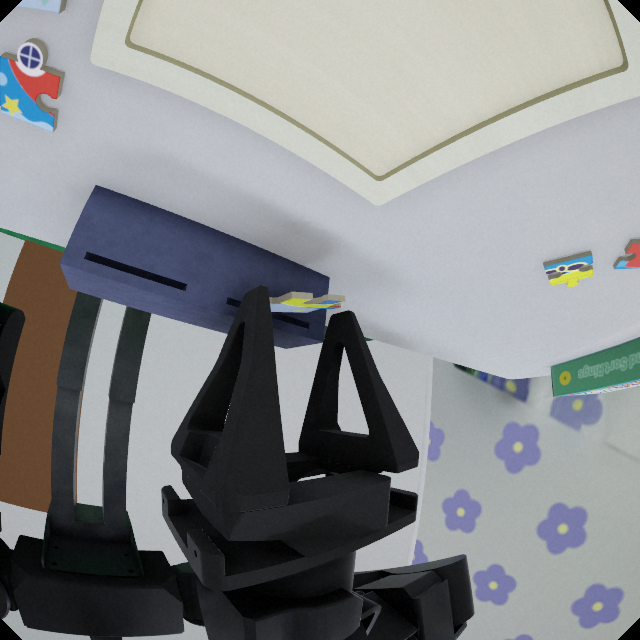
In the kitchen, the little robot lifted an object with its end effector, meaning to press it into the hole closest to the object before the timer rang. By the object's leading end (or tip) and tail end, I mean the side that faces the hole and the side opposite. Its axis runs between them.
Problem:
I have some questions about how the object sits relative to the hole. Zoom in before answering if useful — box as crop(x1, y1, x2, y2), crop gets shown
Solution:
crop(200, 200, 370, 370)
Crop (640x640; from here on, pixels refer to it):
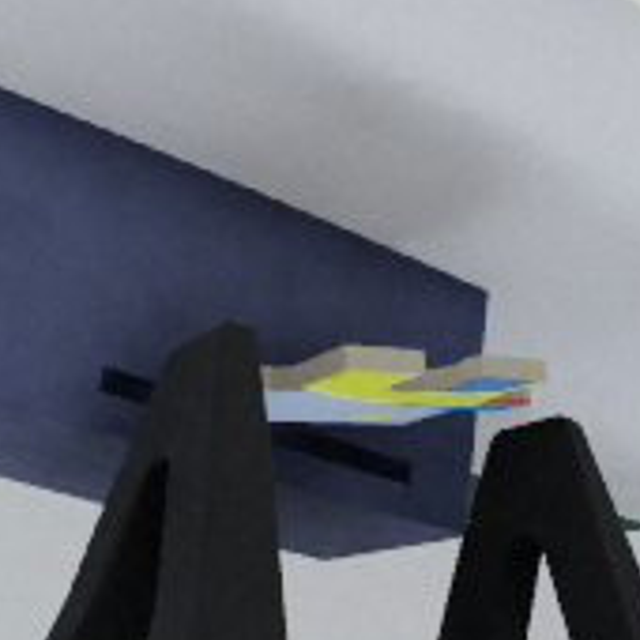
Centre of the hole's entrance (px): x=266, y=429
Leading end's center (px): x=314, y=412
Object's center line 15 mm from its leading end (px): x=382, y=388
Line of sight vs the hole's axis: 32°
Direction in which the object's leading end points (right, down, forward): [-0.64, 0.16, 0.75]
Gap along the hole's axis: 6 mm
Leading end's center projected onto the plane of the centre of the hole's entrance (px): x=289, y=421
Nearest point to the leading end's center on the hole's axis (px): x=291, y=420
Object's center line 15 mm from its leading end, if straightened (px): x=381, y=387
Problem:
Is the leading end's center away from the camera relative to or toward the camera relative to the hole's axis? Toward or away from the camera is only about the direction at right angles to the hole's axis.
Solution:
Away
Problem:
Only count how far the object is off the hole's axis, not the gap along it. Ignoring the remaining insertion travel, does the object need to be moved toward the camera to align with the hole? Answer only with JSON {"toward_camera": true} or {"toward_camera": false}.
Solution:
{"toward_camera": true}
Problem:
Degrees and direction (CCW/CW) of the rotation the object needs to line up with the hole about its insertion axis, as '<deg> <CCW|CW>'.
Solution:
15 CW
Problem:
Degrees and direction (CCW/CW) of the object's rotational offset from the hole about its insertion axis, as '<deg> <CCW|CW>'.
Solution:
15 CCW
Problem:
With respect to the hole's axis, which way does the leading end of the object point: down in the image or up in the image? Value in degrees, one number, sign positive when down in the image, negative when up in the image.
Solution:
-1
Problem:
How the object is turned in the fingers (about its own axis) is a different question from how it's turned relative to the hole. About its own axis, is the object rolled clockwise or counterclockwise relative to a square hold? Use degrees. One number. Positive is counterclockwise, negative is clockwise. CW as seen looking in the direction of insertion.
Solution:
+11
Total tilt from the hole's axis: 1°
